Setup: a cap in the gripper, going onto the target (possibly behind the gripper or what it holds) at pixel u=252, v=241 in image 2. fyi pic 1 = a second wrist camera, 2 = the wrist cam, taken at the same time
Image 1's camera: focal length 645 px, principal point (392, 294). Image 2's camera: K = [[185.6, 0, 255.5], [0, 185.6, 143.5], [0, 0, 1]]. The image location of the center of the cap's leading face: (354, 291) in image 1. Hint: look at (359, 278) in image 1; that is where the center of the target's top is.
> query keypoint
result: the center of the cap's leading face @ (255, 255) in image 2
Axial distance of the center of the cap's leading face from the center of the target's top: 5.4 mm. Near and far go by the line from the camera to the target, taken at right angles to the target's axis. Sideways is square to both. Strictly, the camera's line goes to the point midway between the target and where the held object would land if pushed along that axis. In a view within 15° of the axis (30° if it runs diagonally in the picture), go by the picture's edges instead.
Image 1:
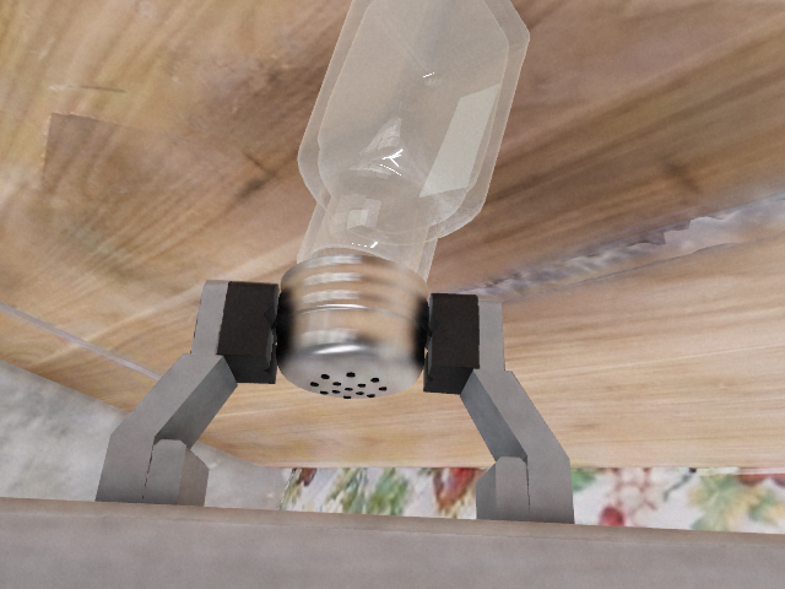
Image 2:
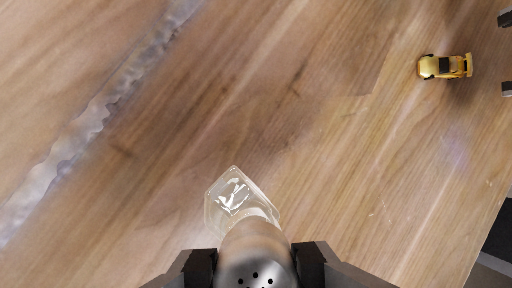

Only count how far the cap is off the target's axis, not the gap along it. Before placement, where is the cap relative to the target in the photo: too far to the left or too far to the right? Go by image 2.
It's too far to the left.

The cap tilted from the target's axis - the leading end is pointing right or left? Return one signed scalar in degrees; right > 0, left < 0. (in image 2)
12

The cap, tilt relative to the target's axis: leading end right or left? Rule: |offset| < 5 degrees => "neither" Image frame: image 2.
Right

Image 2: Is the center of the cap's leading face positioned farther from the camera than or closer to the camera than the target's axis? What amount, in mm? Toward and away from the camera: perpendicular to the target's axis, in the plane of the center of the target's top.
Farther, 3.3 mm

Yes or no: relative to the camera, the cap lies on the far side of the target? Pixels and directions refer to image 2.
Yes
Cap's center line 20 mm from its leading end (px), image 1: (349, 377)
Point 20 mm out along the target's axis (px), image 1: (335, 356)
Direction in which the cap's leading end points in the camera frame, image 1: [0.03, -0.89, 0.45]
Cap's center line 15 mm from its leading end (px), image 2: (255, 280)
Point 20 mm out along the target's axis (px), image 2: (263, 269)
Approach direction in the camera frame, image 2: [-0.22, 0.00, 0.97]
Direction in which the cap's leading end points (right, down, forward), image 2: [-0.01, -0.01, 1.00]
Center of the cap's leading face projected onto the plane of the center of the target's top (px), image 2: (252, 249)
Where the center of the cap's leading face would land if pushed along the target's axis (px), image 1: (361, 271)
